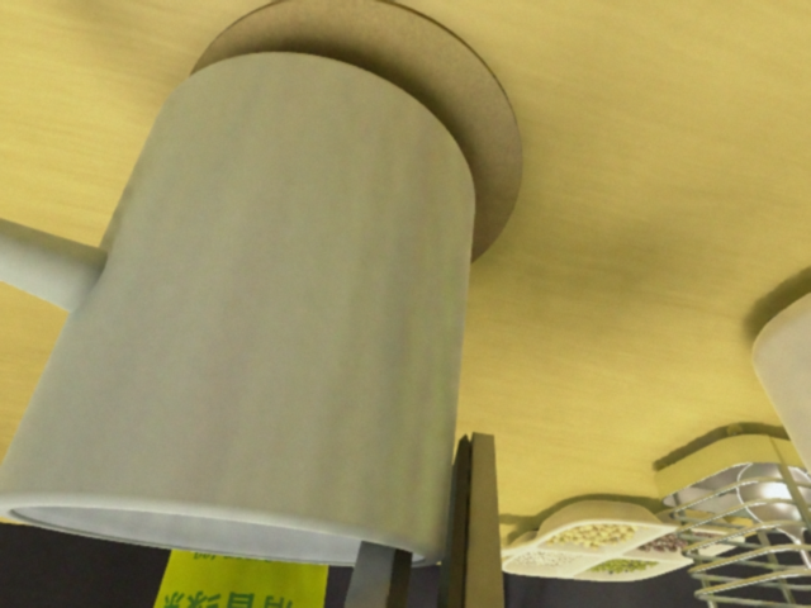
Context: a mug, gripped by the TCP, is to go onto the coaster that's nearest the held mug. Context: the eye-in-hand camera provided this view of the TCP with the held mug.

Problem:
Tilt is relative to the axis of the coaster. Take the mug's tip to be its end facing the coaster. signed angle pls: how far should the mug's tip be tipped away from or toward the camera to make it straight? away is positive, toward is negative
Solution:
+8.3°
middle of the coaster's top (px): (352, 186)
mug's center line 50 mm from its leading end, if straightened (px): (285, 341)
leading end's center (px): (319, 201)
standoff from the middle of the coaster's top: 8.8 mm
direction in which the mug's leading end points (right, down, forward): [0.08, -0.84, 0.54]
